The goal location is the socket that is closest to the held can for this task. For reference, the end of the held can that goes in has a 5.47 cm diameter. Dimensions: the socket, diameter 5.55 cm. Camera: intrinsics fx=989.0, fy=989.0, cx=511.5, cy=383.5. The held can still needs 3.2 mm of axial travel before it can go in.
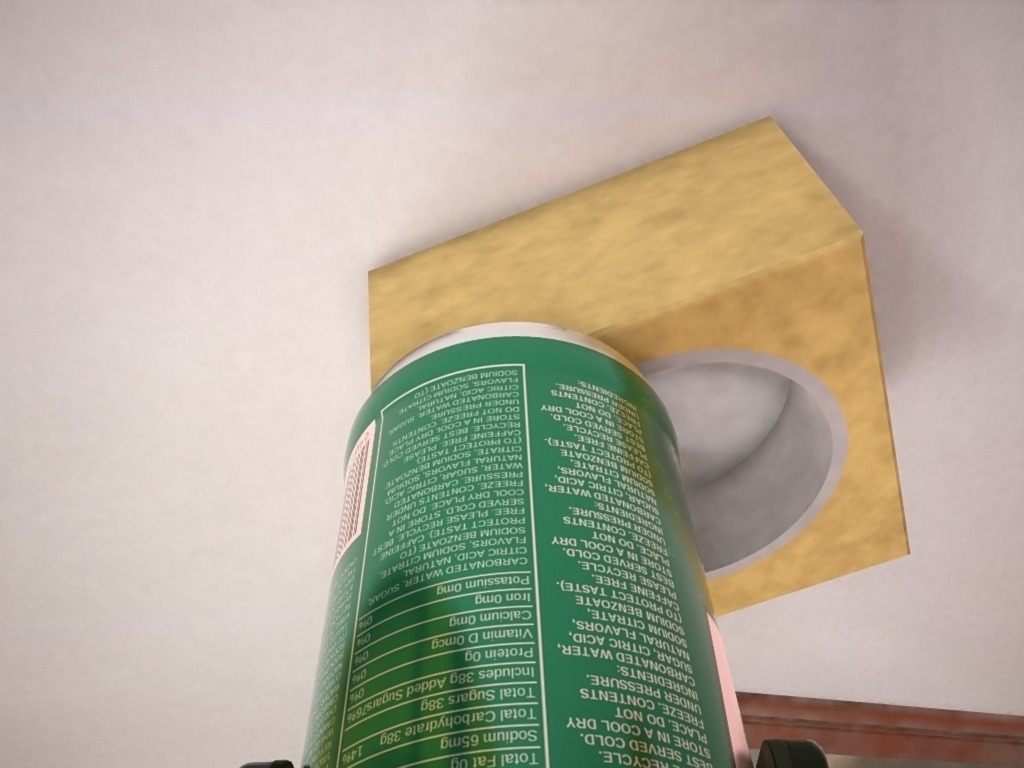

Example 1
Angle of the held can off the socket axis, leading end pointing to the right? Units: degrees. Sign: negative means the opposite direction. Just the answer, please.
+6
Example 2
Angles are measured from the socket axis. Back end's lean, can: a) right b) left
b
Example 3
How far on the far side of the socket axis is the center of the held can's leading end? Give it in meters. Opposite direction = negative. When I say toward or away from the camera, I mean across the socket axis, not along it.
-0.0249
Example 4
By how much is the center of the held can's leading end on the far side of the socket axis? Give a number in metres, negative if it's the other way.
-0.0249
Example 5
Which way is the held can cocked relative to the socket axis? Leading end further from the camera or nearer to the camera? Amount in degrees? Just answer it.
1° nearer
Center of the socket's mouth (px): [686, 481]
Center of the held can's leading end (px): [511, 440]
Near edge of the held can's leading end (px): [468, 324]
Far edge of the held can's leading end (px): [547, 535]
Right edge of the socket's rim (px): [832, 440]
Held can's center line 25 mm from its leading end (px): [516, 555]
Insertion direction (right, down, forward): [-0.13, -0.62, 0.77]
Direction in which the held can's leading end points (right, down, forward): [-0.03, -0.65, 0.76]
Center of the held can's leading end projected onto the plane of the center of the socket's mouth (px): [509, 427]
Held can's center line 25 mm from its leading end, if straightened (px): [532, 550]
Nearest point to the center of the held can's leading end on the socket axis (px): [691, 493]
